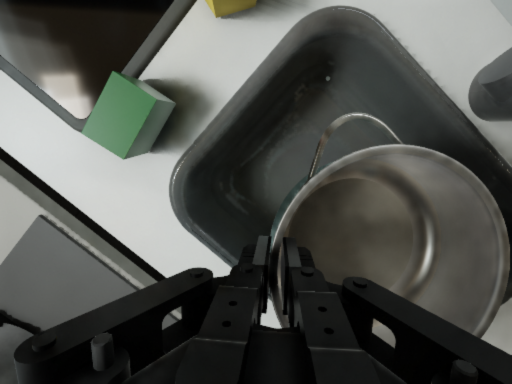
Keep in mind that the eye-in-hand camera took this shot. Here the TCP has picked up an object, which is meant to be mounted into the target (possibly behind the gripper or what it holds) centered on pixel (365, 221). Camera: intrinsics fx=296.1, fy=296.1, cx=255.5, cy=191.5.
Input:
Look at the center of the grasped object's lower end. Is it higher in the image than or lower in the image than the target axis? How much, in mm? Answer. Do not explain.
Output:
Lower, 12 mm
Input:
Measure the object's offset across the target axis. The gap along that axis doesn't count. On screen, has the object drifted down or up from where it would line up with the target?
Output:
Down
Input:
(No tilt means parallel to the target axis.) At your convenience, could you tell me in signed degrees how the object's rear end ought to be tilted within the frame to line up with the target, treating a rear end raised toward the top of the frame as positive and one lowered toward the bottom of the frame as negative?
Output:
-8.2°
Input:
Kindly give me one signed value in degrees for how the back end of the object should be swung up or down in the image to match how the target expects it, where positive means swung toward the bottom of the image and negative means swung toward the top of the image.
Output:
+8.2°
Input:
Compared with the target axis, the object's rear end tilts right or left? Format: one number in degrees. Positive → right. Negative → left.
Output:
4.8
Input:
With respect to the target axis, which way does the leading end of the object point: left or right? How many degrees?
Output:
Left, 4.8°
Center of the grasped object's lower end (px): (350, 242)
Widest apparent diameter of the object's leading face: 149 px
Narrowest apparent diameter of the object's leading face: 141 px
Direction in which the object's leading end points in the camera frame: [-0.07, -0.09, 0.99]
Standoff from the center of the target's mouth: 7 mm
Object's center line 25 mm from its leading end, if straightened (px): (363, 259)
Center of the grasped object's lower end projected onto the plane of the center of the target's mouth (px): (347, 238)
